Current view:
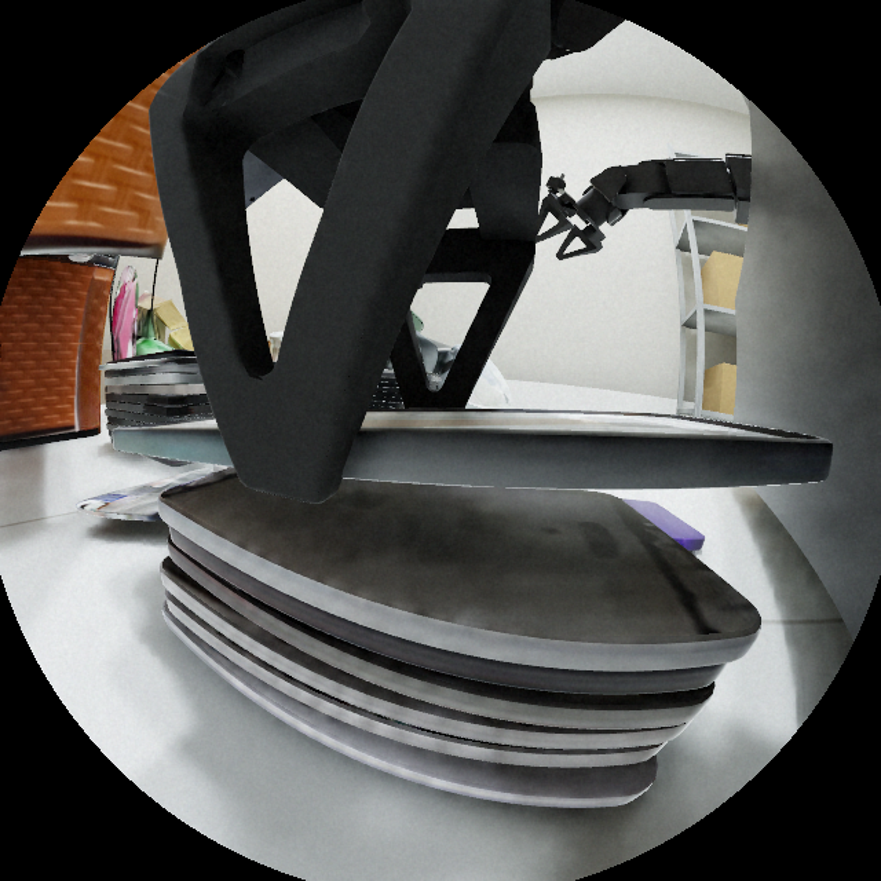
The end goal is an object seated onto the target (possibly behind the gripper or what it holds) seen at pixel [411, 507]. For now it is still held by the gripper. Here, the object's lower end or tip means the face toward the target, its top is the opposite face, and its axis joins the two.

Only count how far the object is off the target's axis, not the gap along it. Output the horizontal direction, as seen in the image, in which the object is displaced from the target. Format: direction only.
left

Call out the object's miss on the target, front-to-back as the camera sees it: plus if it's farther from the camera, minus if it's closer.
+3 mm

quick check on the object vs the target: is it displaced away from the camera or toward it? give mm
away from the camera, 3 mm

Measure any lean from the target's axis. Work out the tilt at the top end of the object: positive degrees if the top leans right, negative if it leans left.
-5°

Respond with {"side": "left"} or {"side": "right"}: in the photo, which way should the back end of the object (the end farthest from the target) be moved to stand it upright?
{"side": "right"}

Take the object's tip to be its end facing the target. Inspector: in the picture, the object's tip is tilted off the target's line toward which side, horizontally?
Right
